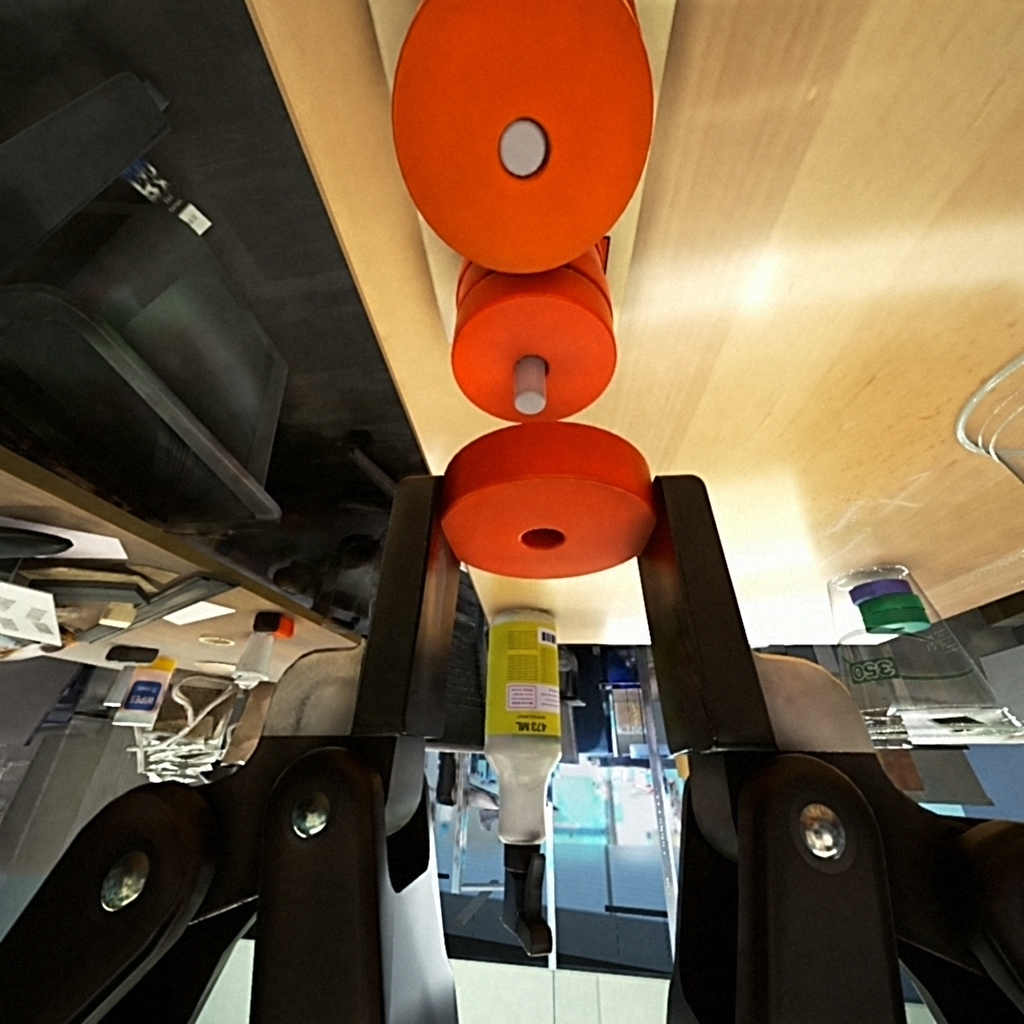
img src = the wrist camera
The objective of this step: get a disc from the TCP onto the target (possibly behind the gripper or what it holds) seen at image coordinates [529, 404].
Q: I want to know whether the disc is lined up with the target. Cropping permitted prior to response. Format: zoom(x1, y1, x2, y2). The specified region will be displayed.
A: zoom(400, 320, 710, 630)
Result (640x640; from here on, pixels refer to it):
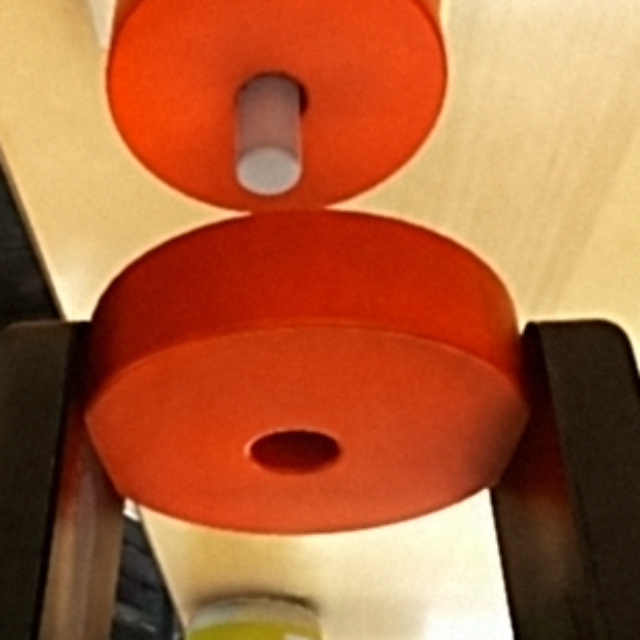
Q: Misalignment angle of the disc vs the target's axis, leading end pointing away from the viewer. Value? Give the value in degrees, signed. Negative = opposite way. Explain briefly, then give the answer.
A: If it were straight, the disc would be seen about 57° from end-on
It's seen about 56° from end-on
Its tail end leans 57 - 56 = 1° toward the viewer, so its leading end points away from the viewer
=> 1
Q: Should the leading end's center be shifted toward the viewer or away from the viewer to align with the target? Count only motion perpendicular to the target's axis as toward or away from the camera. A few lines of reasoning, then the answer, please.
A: Leading end at (299, 349), target at (268, 173)
Gap along the axis ≈ 23.3 mm
Pushed straight on, it lands at (294, 156)
Its miss has a component of 16.5 px toward the viewer
Scale that way ≈ 7.06 px/mm
Offset = 16.5 / 7.06 = 2.3 mm
=> away
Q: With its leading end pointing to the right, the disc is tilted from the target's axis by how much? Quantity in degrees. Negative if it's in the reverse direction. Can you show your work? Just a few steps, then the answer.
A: Leading end at (299, 349)
10 mm back along its center line: (302, 450)
If it were straight, that would be at (301, 451)
The difference has a component of 0.9 px to the right
At about 12.15 px/mm, that's 0.9 / 12.15 = 0.1 mm
Its tail end leans asin(0.1 / 10) = 1° that way, so its leading end points to the left
=> -1
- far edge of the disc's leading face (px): (298, 447)
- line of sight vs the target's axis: 46 degrees
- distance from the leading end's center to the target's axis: 3.6 mm
